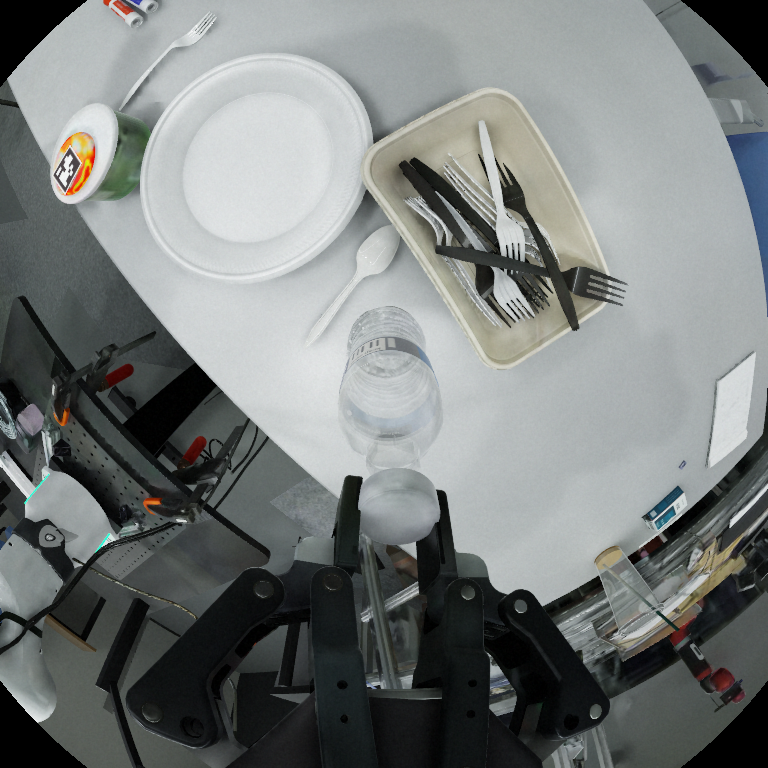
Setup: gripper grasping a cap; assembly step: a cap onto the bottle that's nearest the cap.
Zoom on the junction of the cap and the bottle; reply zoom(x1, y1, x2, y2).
zoom(310, 400, 480, 570)
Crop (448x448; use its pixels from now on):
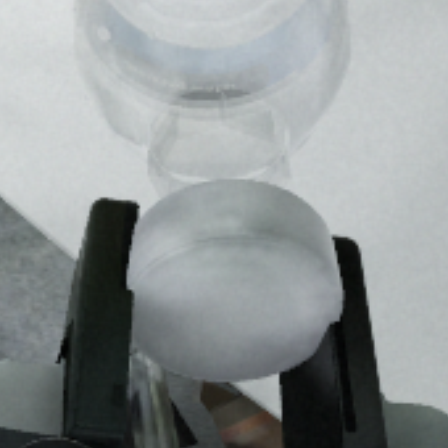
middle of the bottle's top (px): (221, 177)
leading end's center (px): (229, 256)
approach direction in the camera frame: [-0.01, -0.42, 0.91]
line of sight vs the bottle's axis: 39 degrees
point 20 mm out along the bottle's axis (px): (225, 259)
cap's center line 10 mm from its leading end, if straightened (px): (232, 307)
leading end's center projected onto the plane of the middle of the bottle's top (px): (222, 148)
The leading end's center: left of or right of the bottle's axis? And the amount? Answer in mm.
0 mm
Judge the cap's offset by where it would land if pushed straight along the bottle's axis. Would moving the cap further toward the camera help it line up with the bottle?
No
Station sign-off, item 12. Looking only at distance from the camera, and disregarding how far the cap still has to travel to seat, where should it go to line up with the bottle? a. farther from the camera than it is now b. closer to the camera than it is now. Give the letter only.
a
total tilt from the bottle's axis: 1 degree
